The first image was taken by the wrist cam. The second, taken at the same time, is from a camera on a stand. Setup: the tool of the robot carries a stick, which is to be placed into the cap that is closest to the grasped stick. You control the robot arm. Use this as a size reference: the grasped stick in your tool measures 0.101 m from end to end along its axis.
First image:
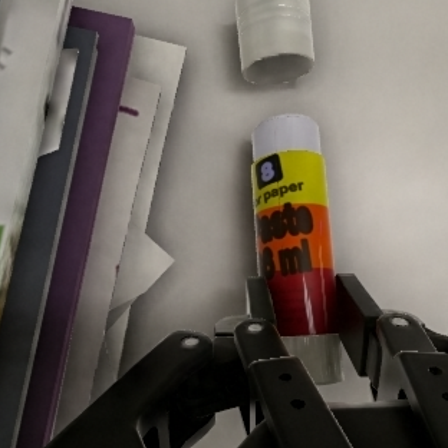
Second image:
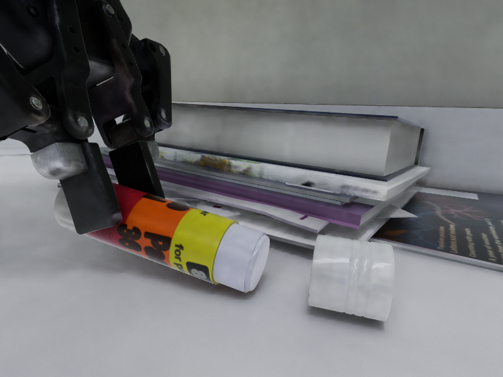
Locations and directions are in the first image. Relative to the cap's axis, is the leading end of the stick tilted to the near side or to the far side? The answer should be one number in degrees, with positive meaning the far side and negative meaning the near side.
8
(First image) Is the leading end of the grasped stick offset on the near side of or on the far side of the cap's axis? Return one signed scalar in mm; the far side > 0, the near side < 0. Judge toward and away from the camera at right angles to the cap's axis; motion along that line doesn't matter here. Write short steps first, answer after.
The first image: leading end at [284, 127], cap at [278, 70]
The second image: leading end at [260, 263], cap at [313, 269]
Let g be the gap along the axis, d the offset away from the first image's camera, and s the offset to the right in the first image
s ≈ 0.4 mm
In the first image it looks 21.5 mm out along the axis: 0.92 g + 0.39 d = 21.5
In the second image it looks 1.7 mm across the axis (down is positive): 0.97 d + 0.23 s = 1.7
Solving: g = 22.7 mm, d = 1.7 mm
So: 1.7
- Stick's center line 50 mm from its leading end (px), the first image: [294, 247]
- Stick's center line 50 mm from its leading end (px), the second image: [162, 230]
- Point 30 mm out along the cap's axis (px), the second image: [244, 257]
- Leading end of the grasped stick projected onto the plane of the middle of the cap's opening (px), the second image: [313, 273]
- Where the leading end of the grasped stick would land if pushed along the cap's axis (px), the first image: [279, 71]
